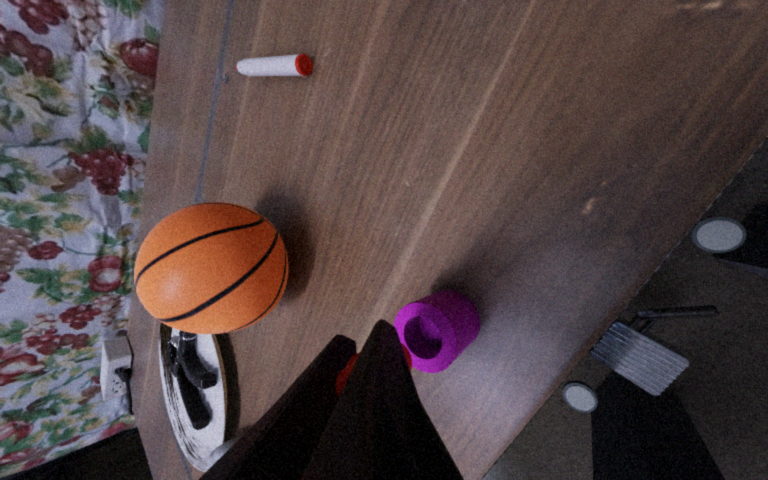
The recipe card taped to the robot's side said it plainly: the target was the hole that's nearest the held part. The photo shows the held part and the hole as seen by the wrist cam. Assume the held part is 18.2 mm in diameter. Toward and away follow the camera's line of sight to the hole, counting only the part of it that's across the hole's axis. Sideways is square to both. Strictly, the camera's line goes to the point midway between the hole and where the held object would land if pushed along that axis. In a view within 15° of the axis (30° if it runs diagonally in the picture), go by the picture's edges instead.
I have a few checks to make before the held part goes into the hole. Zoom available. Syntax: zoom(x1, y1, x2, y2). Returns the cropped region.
zoom(320, 310, 450, 440)
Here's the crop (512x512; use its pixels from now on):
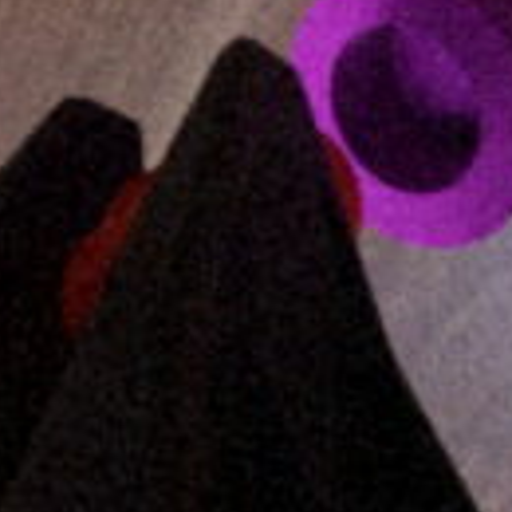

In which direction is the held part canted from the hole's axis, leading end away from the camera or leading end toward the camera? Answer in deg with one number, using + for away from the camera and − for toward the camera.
+18

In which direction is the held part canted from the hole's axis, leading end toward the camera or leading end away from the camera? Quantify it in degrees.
18 degrees away

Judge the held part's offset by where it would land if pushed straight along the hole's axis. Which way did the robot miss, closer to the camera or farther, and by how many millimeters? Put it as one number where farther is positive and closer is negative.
+2.3 mm
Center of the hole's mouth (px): (401, 108)
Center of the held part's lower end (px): (289, 199)
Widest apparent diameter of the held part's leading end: 169 px
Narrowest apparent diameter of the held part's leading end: 143 px
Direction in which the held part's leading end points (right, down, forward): [0.38, 0.18, 0.91]
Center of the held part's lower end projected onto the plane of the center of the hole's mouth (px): (396, 126)
